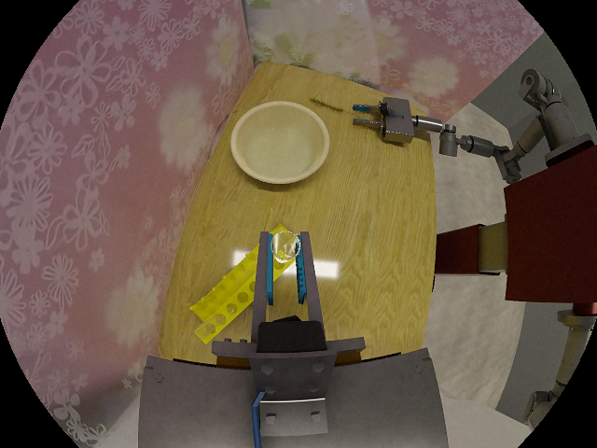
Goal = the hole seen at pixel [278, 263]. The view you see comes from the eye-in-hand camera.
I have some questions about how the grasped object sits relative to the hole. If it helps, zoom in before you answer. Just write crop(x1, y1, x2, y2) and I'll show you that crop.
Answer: crop(230, 220, 330, 320)
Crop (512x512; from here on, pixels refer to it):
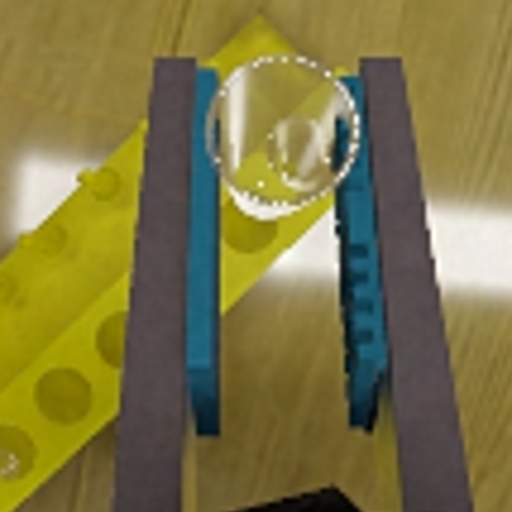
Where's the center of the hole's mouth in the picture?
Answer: (248, 223)
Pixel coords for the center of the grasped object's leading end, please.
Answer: (265, 185)
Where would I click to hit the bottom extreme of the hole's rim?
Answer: (248, 253)
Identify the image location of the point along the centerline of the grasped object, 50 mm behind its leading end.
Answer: (267, 178)
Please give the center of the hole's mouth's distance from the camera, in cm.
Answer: 40.7 cm
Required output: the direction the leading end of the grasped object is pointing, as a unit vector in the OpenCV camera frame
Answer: [-0.09, 0.19, 0.98]
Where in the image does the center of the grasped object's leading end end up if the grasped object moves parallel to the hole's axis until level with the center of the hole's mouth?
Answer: (260, 195)
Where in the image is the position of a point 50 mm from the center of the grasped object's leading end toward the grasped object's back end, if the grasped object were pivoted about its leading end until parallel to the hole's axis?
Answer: (269, 178)
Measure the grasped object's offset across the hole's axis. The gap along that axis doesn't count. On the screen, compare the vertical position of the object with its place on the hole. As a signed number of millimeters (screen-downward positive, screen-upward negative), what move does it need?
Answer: +10 mm
